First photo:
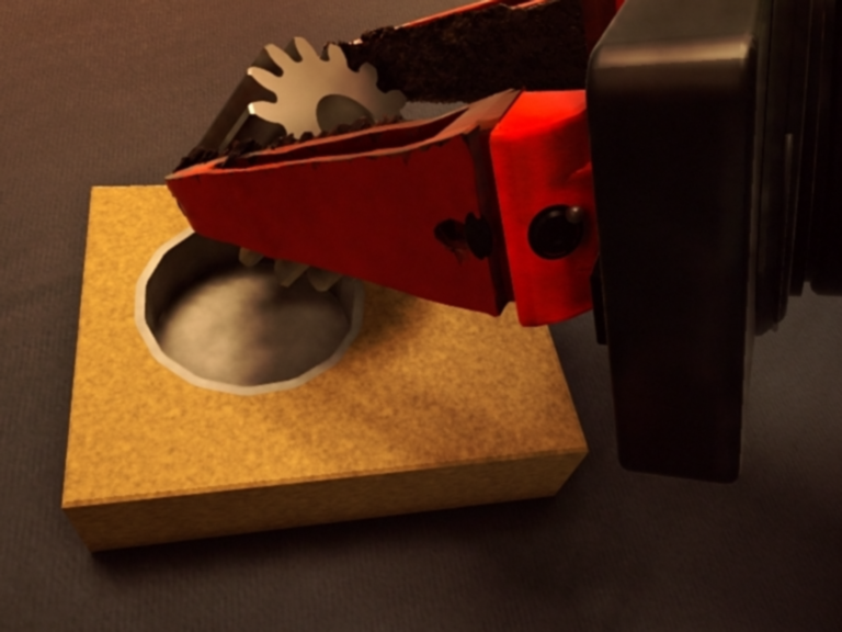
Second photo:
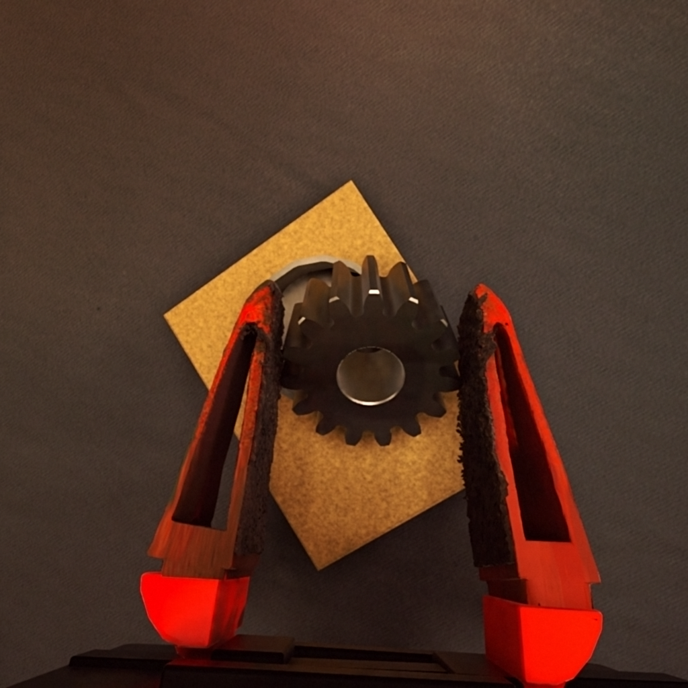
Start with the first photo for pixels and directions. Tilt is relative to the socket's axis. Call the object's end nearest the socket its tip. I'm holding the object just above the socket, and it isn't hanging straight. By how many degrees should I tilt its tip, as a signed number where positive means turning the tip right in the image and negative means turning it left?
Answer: 27°

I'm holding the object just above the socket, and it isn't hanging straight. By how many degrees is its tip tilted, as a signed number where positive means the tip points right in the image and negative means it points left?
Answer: -27°

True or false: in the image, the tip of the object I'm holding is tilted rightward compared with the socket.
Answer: False

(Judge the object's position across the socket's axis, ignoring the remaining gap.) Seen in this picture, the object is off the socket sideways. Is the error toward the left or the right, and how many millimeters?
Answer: Toward the right, 8 mm

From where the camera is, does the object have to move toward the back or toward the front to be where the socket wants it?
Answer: front

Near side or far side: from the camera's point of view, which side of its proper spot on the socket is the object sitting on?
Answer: Far side

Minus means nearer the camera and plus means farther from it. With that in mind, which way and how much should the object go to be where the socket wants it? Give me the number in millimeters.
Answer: -15 mm

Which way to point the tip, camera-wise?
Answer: Toward the camera.

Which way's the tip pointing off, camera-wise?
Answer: Away from the camera.

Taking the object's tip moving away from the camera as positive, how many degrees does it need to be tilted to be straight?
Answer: -6°
